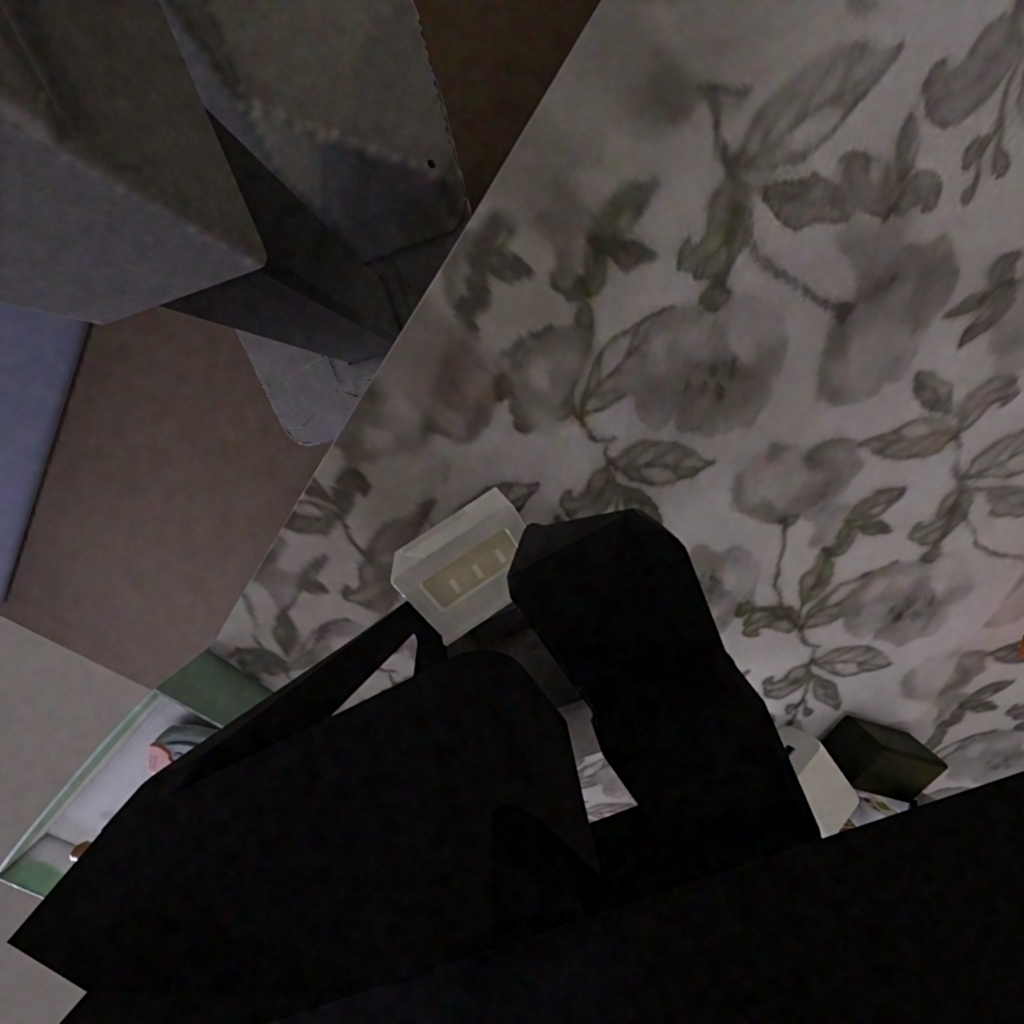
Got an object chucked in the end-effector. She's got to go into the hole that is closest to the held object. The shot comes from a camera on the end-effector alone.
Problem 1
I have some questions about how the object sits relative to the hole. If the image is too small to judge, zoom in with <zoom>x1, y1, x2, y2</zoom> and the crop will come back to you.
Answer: <zoom>420, 440, 720, 740</zoom>
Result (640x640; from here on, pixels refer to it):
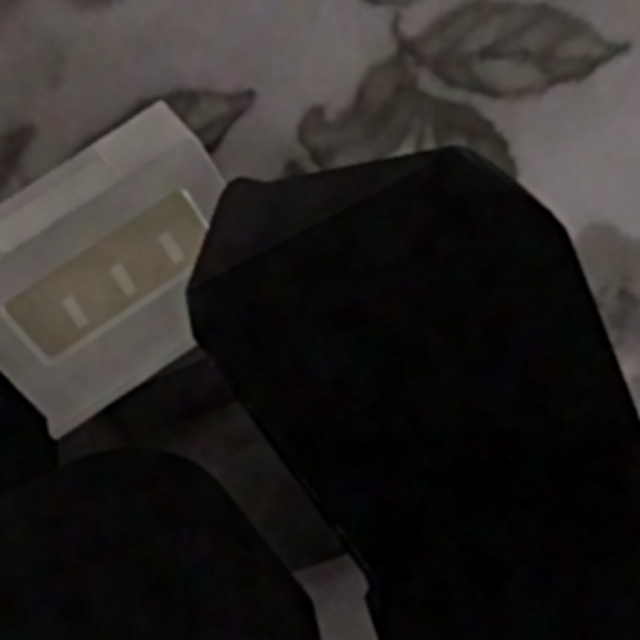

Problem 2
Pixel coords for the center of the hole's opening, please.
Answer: (205, 404)

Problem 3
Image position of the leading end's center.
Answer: (157, 323)

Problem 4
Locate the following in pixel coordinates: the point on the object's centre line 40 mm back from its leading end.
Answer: (35, 163)

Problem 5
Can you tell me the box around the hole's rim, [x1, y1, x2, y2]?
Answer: [68, 310, 352, 513]

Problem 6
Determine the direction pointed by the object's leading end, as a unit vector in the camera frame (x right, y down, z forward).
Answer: [0.48, 0.77, 0.42]

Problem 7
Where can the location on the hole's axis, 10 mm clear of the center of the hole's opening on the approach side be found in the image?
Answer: (181, 363)

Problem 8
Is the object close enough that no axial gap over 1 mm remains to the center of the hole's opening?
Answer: no

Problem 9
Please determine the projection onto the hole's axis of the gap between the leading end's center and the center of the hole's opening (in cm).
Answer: 1.63 cm

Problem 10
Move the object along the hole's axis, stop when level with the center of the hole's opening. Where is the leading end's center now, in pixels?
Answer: (195, 388)

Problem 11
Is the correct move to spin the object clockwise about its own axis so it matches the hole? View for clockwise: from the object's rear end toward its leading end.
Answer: yes

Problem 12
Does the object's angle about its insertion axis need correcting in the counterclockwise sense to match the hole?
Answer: No.

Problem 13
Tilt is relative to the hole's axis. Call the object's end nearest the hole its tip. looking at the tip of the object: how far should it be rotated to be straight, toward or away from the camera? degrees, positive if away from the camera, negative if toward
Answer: -8°

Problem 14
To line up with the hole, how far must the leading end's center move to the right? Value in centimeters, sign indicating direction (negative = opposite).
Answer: 0.02

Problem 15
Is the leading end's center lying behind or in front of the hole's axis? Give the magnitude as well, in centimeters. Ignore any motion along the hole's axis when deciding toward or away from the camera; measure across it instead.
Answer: behind, 0.62 cm

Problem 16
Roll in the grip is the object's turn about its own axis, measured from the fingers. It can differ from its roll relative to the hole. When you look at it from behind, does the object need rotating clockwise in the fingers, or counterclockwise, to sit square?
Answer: clockwise

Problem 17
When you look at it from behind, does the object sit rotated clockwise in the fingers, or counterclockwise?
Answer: counterclockwise

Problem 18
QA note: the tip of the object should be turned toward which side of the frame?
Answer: Left

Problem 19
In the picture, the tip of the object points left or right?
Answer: right
